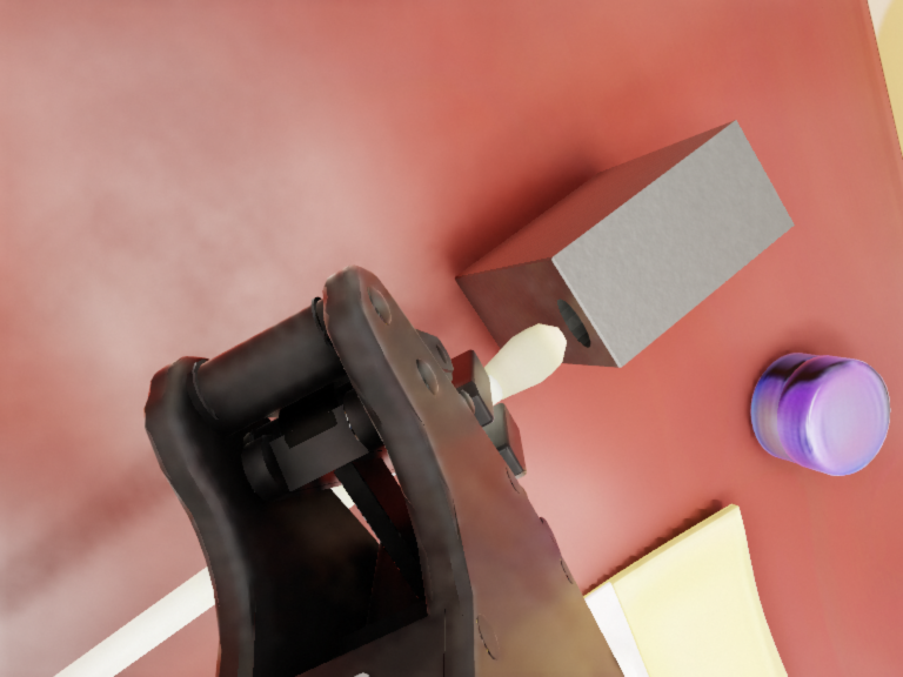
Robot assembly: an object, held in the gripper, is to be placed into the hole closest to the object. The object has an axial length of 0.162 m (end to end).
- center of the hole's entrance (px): x=574, y=323
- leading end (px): x=561, y=335
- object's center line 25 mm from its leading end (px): x=462, y=405
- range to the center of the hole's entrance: 16.6 cm
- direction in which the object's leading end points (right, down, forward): [0.81, -0.56, 0.20]
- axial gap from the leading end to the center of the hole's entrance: 4 mm
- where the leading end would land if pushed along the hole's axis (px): x=574, y=324
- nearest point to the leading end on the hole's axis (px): x=560, y=334
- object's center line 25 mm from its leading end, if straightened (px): x=467, y=409

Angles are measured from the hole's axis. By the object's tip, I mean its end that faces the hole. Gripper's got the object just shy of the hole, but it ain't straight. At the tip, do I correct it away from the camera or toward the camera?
Away

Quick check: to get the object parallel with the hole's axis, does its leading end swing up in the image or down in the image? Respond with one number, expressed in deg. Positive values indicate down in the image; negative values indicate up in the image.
-3

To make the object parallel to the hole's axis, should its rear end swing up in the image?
no
